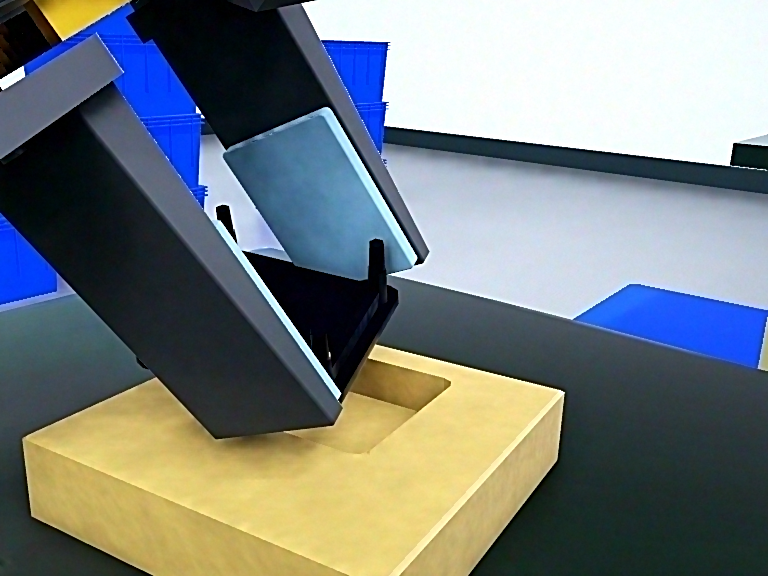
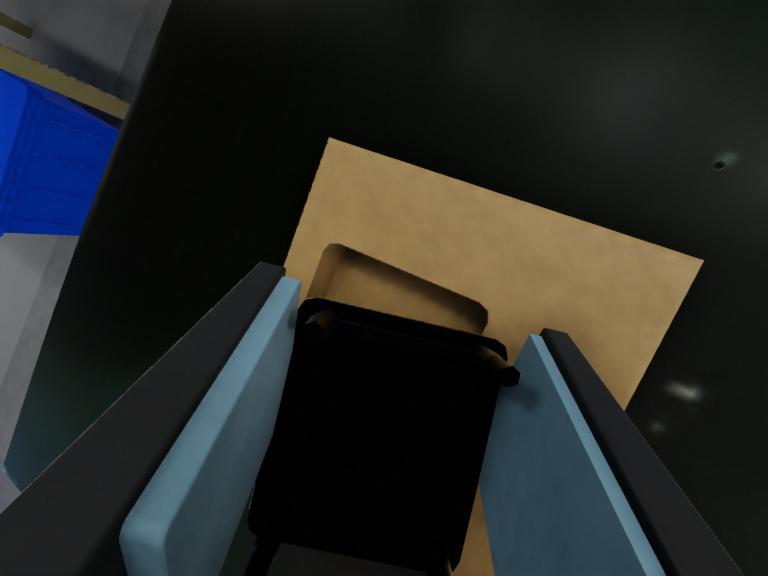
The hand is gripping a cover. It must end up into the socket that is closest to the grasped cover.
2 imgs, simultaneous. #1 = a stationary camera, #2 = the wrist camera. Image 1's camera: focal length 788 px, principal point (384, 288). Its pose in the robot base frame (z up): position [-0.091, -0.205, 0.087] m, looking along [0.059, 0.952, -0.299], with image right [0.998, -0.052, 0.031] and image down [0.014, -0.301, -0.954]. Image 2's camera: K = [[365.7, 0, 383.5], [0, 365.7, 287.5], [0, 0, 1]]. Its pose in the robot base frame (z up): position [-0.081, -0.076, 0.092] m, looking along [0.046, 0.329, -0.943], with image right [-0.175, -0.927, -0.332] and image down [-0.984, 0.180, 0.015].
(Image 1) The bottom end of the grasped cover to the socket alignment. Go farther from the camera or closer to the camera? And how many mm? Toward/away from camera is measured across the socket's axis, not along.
6.7 mm farther
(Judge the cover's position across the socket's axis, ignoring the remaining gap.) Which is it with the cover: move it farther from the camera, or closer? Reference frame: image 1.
Move it farther from the camera, 6.7 mm.
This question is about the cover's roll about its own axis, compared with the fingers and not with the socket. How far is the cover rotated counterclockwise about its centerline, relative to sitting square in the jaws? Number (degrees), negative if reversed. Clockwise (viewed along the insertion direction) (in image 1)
-1
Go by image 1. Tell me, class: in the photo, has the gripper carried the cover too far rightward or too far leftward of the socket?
It has carried it too far leftward.
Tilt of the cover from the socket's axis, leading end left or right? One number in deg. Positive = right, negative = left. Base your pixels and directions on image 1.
4
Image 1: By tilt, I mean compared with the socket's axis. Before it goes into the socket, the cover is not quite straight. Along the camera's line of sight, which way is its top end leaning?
Toward the camera
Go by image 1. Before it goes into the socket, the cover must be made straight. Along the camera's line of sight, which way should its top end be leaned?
Away from the camera
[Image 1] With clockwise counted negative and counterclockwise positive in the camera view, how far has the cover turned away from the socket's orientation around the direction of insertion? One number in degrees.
+9°
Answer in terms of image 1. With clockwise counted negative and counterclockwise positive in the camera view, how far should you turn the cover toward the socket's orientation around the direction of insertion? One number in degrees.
-9°
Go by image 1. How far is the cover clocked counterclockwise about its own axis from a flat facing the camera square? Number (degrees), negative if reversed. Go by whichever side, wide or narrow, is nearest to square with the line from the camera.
-33
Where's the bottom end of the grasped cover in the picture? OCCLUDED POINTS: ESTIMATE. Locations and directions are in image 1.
(273, 329)
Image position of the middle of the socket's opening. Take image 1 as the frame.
(323, 389)
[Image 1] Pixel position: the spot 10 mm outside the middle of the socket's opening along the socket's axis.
(324, 348)
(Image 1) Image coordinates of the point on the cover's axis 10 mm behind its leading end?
(269, 293)
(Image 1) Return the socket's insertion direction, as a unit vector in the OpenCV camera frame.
[-0.03, 0.95, 0.30]
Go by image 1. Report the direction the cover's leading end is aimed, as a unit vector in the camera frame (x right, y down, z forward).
[0.01, 0.77, 0.63]
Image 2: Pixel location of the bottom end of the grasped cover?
(378, 431)
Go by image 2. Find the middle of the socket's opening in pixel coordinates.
(367, 361)
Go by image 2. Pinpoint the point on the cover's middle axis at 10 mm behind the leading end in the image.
(380, 456)
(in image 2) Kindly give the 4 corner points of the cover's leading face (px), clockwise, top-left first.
(302, 291), (508, 341), (453, 568), (245, 524)
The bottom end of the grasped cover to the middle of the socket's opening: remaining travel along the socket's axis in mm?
17.0 mm
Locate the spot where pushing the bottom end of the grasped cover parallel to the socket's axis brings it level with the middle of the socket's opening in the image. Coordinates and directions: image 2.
(404, 403)
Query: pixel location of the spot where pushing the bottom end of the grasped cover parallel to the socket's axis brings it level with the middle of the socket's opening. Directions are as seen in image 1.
(274, 402)
